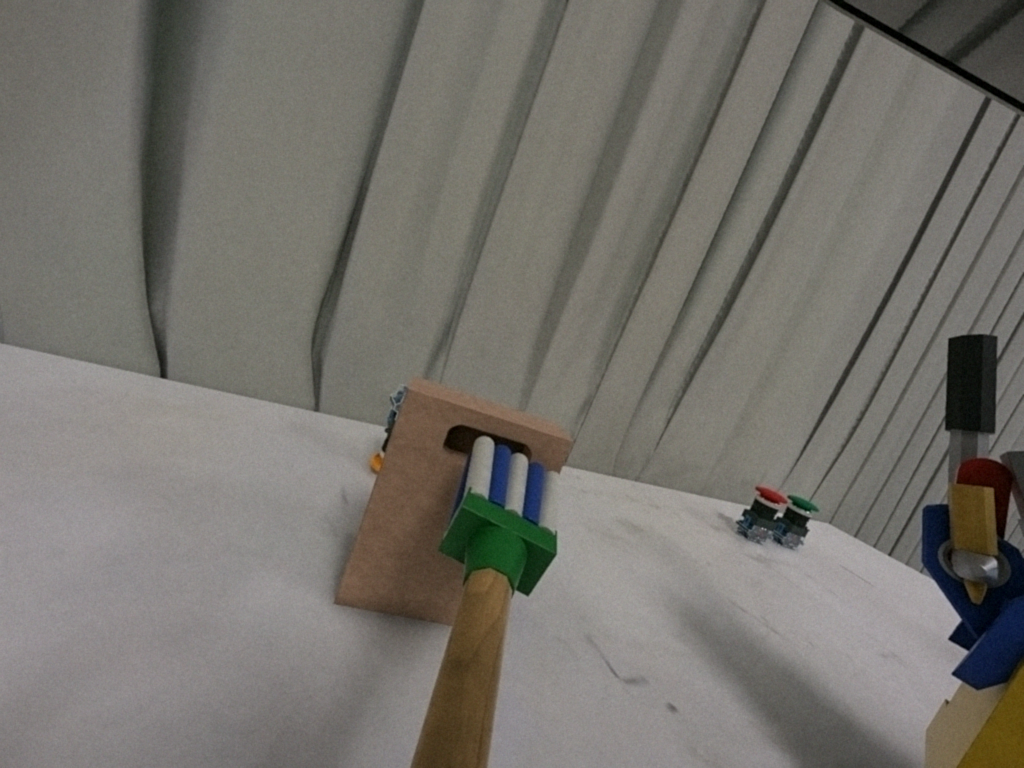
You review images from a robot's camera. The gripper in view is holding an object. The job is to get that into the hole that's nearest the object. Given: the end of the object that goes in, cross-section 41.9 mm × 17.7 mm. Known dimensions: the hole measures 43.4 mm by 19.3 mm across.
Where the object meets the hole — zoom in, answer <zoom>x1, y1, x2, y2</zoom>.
<zoom>350, 298, 820, 768</zoom>
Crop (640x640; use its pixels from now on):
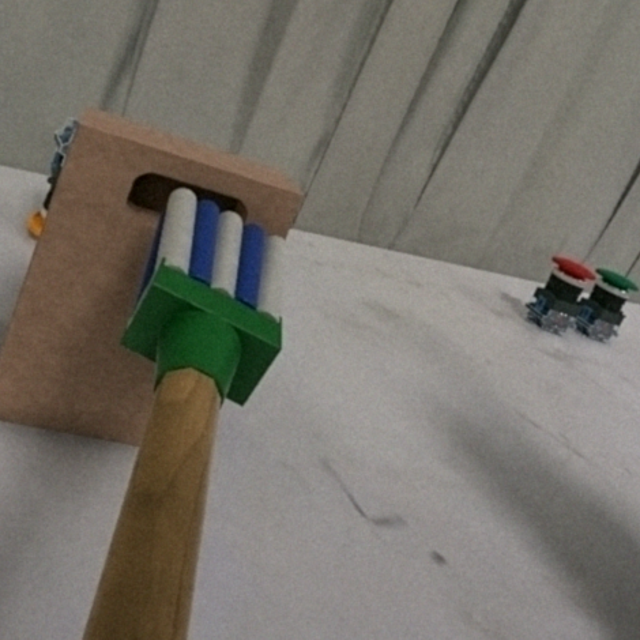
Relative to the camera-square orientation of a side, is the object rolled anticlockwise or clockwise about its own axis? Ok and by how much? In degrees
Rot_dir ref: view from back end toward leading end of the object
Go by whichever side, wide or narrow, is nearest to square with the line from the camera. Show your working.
Across its leading end, its midline runs from (166, 202) to (281, 261)
Square to the camera, that would run from (161, 217) to (287, 246)
So it's rolled about 16° clockwise
Answer: clockwise, 16 deg
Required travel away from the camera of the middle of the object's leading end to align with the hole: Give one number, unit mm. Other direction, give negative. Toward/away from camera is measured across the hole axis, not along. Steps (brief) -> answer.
Leading end at (224, 231), hole at (187, 210)
Gap along the axis ≈ 19.5 mm
Pushed straight in, it lands at (215, 209)
Its miss has a component of 8.2 px further from the camera
Scale that way ≈ 2.6 px/mm
Offset = 8.2 / 2.6 = 3.2 mm
Answer: -3.2
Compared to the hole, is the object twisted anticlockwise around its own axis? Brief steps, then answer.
Across its leading end, its midline runs from (166, 202) to (281, 261)
Matched to the hole, that would run from (164, 207) to (284, 256)
So it's rolled about 6° clockwise
Answer: no
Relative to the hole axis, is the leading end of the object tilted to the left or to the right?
right
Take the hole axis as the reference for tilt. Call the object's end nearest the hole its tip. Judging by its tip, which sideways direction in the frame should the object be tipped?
Left
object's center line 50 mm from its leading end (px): (201, 337)
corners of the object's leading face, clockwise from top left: (176, 182), (293, 242), (269, 279), (156, 221)
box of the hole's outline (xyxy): [124, 173, 247, 245]
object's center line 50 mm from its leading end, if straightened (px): (261, 323)
